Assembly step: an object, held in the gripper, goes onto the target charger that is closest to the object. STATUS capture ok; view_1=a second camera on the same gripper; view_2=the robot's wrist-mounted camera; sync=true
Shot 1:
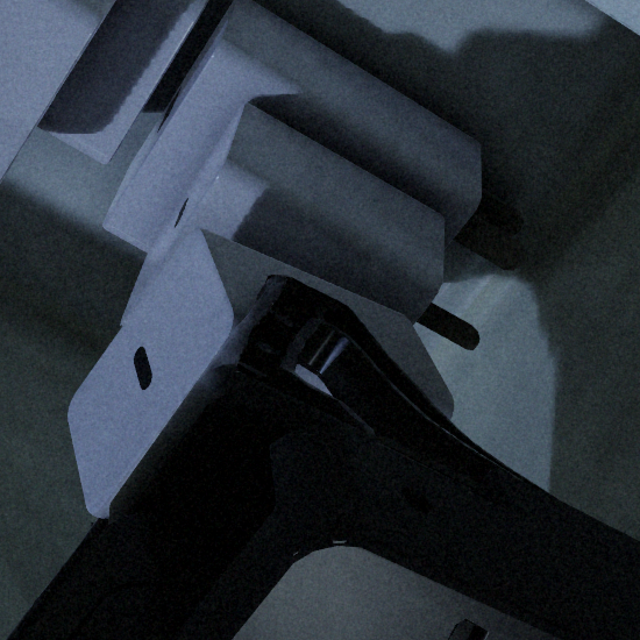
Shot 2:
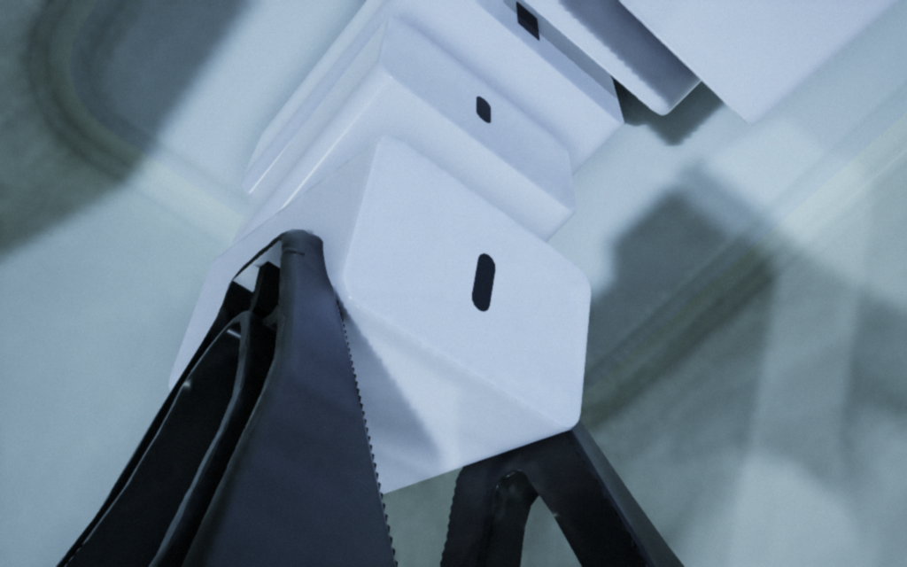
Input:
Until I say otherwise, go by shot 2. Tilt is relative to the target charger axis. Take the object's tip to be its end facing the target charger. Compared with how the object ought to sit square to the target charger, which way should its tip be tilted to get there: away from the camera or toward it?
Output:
Away from the camera
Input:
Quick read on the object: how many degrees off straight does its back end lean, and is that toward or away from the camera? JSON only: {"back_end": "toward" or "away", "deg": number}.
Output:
{"back_end": "away", "deg": 22.0}
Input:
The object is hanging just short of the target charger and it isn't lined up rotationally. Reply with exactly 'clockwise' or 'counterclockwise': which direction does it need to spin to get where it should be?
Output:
counterclockwise
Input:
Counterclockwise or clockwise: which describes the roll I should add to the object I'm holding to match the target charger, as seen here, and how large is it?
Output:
Counterclockwise, 5.1°.
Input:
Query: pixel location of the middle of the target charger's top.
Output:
(399, 238)
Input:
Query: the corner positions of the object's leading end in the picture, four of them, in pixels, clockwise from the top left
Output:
(217, 251), (387, 124), (592, 272), (407, 360)
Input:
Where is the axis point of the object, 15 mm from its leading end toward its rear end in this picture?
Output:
(378, 347)
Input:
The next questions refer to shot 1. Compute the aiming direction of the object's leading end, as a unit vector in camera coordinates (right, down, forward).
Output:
[-0.32, -0.56, 0.76]
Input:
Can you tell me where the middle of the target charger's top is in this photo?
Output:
(277, 311)
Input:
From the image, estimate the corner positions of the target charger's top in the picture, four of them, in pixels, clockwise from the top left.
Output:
(220, 167), (443, 292), (327, 439), (116, 329)
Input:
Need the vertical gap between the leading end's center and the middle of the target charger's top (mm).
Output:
14.1
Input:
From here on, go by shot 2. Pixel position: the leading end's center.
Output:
(398, 261)
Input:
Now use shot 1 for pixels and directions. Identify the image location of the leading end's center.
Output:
(238, 356)
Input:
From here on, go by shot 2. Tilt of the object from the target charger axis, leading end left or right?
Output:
Right
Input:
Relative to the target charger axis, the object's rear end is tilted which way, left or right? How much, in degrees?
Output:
3.9° left
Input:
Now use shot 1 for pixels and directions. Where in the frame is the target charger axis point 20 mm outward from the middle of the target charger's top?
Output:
(261, 381)
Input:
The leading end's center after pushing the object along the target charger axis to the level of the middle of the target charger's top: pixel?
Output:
(250, 307)
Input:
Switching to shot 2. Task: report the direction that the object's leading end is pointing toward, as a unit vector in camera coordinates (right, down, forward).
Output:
[0.15, -0.81, 0.57]
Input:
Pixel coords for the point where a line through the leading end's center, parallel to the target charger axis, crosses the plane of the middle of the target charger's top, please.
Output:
(405, 214)
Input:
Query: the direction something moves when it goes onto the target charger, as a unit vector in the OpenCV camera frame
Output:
[0.03, -0.55, 0.84]
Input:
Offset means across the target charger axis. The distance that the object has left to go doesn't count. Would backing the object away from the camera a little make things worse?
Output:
No
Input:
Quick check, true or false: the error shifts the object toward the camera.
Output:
True
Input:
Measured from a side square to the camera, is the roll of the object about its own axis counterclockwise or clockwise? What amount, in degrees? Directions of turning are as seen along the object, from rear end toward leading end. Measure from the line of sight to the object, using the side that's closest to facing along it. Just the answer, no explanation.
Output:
31.4° clockwise
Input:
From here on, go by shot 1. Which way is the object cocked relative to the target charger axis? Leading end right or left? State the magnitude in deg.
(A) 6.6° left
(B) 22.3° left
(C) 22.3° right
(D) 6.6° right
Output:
B
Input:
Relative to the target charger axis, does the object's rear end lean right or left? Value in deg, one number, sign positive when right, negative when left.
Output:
22.3
